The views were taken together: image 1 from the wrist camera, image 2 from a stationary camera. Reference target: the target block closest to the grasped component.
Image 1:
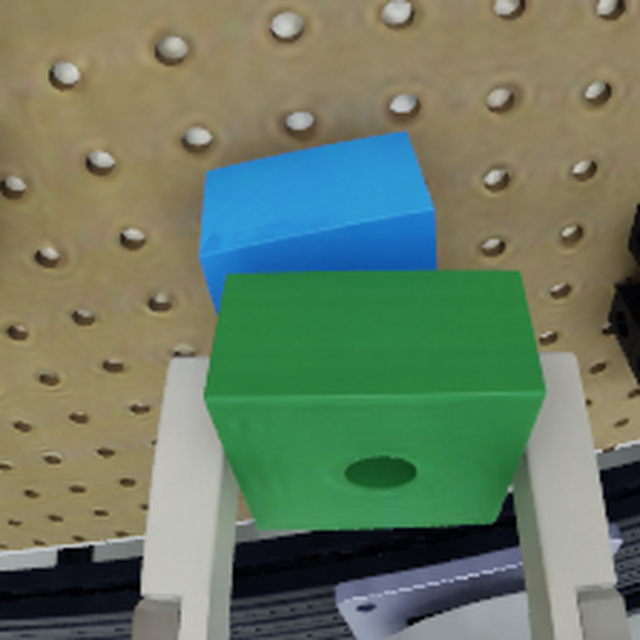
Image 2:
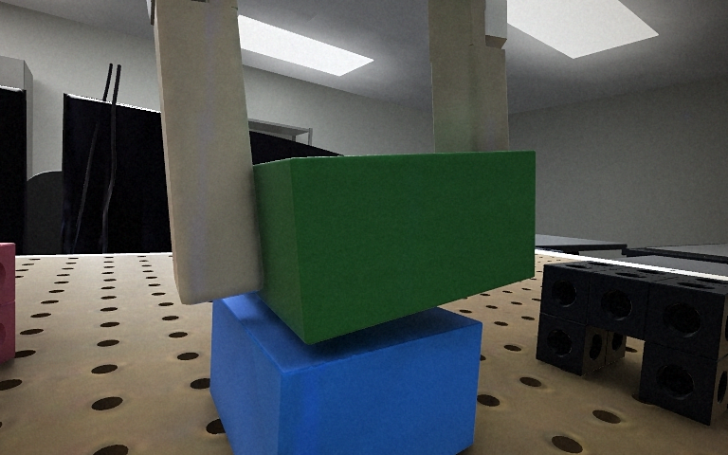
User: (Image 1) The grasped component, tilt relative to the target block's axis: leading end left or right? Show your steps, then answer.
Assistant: Leading end at (373, 359)
30 mm back along its center line: (375, 472)
If it were straight, that would be at (395, 469)
The difference has a component of 19.9 px left
At about 4.69 px/mm, that's 19.9 / 4.69 = 4.2 mm
Its rear end leans asin(4.2 / 30) = 8° that way, so its leading end points right
=> right
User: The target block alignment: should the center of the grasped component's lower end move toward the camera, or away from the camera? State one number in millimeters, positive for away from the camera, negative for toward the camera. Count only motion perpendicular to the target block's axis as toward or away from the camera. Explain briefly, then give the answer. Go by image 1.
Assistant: Image 1: leading end at (373, 359), target block at (328, 329)
Image 2: leading end at (371, 275), target block at (332, 305)
Let g be the gap along the axis, d the offset away from image 1's camera, and s the offset to the right in image 1
s ≈ 9.5 mm
In image 1 it looks 8.7 mm out along the axis: 0.75 g + 0.66 d - 0.03 s = 8.7
In image 2 it looks 8.5 mm out along the axis: 0.96 g - 0.23 d + 0.13 s = 8.5
Solving: g = 8.5 mm, d = 3.9 mm
=> -3.9
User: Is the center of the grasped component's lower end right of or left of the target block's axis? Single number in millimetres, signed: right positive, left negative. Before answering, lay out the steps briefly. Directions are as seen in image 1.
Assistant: Leading end at (373, 359), target block at (328, 329)
Gap along the axis ≈ 8.5 mm
Pushed straight on, it lands at (368, 333)
Its miss has a component of 38.6 px right
Scale that way ≈ 4.07 px/mm
Offset = 38.6 / 4.07 = 9.5 mm
=> 9.5
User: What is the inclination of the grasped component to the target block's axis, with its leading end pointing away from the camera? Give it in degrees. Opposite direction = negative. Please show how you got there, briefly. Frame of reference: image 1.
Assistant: If it were straight, the grasped component would be seen about 52° from end-on
It's seen about 53° from end-on
Its rear end leans 53 - 52 = 1° away from the camera, so its leading end points toward the camera
=> -1
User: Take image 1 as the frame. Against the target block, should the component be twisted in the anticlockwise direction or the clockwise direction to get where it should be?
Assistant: anticlockwise
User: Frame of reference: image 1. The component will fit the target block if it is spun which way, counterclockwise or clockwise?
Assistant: counterclockwise
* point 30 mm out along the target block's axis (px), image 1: (344, 434)
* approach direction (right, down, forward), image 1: [-0.20, -0.77, 0.61]
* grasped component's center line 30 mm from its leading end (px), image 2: (364, 164)
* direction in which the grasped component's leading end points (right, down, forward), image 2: [0.06, 0.99, 0.14]
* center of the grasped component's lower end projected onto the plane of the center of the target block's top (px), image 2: (369, 305)
